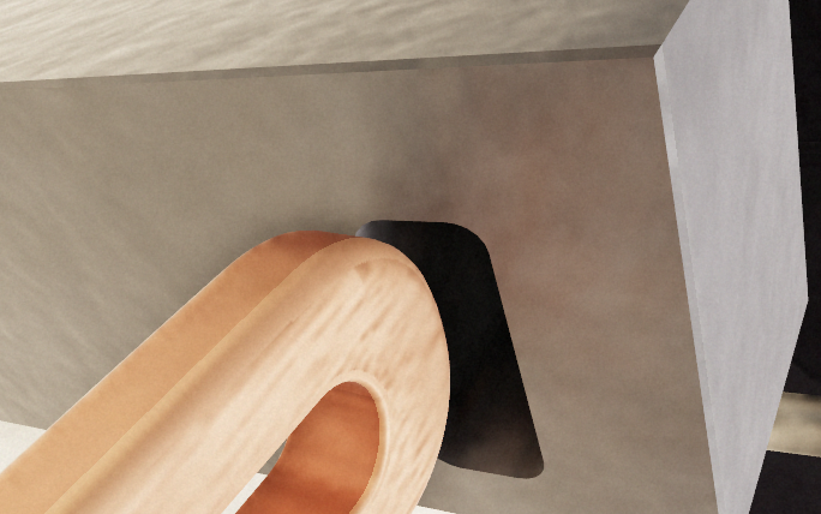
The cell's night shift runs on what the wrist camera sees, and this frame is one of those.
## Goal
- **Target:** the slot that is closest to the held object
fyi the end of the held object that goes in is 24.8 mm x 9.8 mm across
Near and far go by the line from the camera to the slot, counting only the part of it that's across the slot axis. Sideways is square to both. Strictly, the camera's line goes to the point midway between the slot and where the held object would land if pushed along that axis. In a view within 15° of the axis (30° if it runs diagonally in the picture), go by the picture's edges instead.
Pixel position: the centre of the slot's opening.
(450, 357)
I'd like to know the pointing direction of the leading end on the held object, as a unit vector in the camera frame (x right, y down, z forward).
[0.52, -0.57, 0.64]
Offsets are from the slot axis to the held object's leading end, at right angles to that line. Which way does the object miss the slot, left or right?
left
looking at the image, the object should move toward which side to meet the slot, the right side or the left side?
the right side
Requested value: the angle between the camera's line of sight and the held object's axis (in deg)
52.5°
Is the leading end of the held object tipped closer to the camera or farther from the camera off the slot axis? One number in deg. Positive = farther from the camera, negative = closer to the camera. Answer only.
-3.6
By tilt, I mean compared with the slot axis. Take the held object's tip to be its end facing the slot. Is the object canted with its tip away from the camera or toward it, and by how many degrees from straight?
Tip toward the camera, 3.6°
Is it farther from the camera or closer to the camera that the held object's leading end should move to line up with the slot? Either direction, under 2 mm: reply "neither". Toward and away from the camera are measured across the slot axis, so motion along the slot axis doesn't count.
Farther
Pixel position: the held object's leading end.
(403, 304)
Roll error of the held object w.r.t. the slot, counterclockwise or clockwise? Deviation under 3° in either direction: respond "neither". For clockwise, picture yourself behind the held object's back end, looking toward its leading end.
neither
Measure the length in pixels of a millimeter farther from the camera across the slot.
7.7
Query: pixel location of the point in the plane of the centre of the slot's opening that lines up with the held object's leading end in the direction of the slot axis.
(415, 288)
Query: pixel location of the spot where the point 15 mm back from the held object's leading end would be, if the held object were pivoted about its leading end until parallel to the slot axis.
(307, 435)
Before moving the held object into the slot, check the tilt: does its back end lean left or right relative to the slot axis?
Left
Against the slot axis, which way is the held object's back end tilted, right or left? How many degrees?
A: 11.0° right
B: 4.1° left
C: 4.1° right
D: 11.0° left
B
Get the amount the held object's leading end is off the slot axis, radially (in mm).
7.2 mm
